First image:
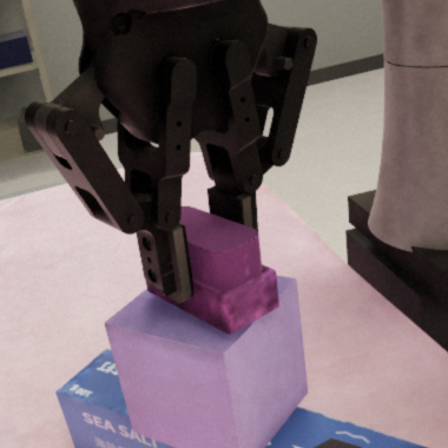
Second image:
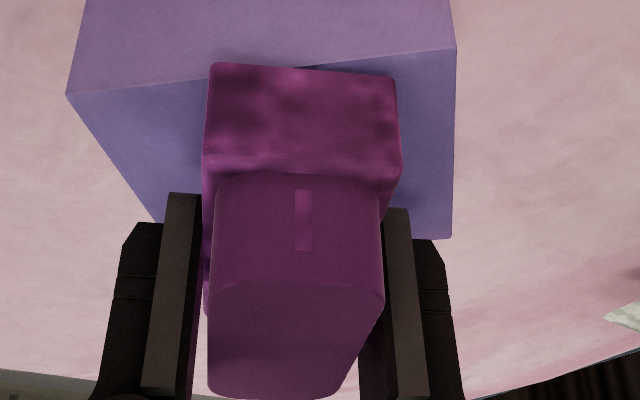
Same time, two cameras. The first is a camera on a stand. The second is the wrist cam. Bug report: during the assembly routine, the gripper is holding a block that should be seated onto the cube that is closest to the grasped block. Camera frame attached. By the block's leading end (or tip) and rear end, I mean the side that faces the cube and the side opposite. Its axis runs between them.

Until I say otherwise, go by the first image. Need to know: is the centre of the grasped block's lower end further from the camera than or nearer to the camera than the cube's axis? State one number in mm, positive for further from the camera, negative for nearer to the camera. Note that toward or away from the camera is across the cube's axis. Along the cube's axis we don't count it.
-4.8
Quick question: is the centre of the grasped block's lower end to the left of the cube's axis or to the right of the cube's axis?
Right
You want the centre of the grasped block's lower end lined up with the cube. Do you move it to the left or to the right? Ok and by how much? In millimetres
Left, 4.4 mm
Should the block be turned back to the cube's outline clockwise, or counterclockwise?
counterclockwise
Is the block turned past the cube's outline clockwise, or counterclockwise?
clockwise
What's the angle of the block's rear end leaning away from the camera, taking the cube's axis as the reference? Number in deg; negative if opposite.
-1
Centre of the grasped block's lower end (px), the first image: (210, 297)
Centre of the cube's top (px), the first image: (201, 299)
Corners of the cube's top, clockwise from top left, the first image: (101, 322), (183, 258), (300, 277), (224, 353)
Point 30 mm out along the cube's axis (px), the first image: (191, 244)
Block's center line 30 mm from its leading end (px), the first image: (201, 241)
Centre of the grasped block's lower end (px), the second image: (286, 175)
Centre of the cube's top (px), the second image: (287, 180)
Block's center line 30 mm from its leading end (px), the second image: (284, 314)
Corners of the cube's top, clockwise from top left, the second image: (52, 93), (459, 48), (453, 241), (182, 262)
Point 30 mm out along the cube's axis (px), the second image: (285, 314)
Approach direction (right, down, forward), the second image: [-0.01, -0.86, 0.51]
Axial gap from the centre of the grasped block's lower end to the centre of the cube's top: 2.8 mm
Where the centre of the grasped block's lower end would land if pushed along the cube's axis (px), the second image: (286, 163)
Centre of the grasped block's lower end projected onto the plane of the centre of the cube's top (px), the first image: (211, 302)
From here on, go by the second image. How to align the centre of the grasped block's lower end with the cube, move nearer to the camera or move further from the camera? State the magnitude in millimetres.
Further, 6.5 mm
